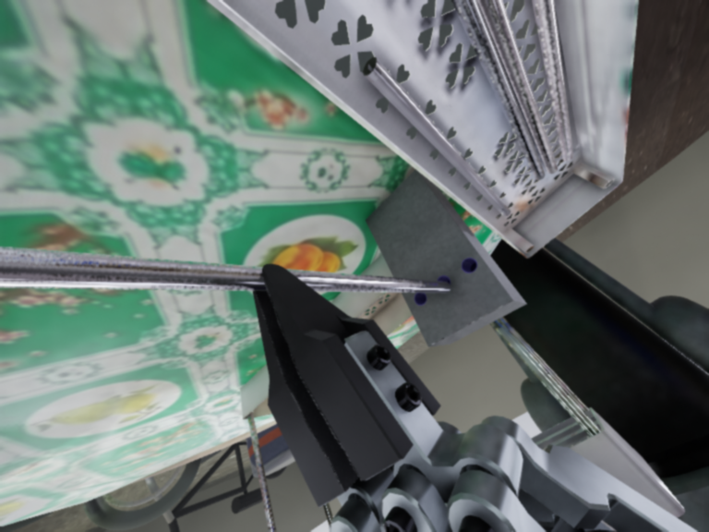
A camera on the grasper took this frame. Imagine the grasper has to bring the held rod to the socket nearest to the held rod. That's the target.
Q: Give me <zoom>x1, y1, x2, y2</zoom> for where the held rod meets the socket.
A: <zoom>400, 240, 500, 340</zoom>
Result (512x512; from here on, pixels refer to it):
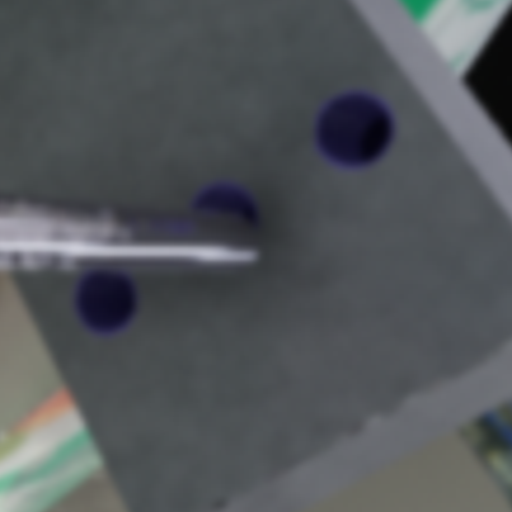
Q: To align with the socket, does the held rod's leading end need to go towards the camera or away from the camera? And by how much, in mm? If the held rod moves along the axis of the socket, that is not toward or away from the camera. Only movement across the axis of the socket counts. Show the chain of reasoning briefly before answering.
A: Leading end at (229, 242), socket at (222, 219)
Gap along the axis ≈ 4.8 mm
Pushed straight in, it lands at (246, 245)
Its miss has a component of 29.6 px towards the camera
Scale that way ≈ 7.36 px/mm
Offset = 29.6 / 7.36 = 4.0 mm
So: Away, 4.0 mm
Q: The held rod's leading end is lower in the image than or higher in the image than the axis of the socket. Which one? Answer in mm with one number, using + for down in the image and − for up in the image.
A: +2.6
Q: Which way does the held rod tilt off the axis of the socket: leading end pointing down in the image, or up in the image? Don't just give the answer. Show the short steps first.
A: Leading end at (229, 242)
30 mm back along its center line: (104, 236)
If it were straight, that would be at (109, 214)
The difference has a component of 22.0 px down in the image
At about 9.1 px/mm, that's 22.0 / 9.1 = 2.4 mm
Its back end leans asin(2.4 / 30) = 5° that way, so its leading end points up in the image
So: Up
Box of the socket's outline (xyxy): [190, 185, 254, 253]
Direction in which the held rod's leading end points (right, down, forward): [0.71, 0.08, 0.70]
